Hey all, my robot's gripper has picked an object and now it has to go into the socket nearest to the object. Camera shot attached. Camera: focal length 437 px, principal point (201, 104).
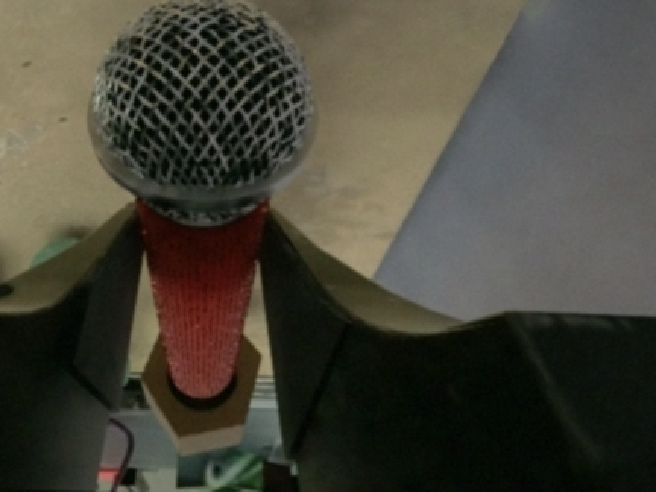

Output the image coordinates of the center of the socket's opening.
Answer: (202, 366)
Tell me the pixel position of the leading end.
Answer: (201, 359)
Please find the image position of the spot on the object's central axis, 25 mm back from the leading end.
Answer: (201, 345)
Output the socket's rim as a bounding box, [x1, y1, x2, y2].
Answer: [165, 327, 239, 410]
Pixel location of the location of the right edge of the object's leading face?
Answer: (234, 359)
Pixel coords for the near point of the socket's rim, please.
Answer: (202, 410)
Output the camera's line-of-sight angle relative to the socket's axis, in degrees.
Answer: 16 deg
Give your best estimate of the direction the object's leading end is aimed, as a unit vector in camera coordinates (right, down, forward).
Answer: [0.00, 0.70, 0.71]
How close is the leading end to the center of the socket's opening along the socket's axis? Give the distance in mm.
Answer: Hard to tell at this size: probably 0 to 29 mm. A closer look would help.
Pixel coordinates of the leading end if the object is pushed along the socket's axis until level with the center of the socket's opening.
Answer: (201, 372)
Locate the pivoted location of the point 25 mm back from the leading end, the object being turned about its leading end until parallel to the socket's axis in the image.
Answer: (201, 343)
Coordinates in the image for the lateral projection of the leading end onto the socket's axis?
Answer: (202, 353)
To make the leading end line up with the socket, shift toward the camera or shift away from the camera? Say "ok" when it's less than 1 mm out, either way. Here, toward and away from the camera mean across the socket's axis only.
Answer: Away
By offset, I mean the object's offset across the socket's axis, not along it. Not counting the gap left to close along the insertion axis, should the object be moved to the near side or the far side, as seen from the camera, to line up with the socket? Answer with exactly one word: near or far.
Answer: far
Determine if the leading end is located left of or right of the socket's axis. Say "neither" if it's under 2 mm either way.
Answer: neither
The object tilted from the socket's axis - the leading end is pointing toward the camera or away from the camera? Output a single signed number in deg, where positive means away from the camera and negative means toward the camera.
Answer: 3
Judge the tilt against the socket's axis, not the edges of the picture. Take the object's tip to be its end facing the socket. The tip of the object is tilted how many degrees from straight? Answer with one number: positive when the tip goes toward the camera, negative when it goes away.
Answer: -3°
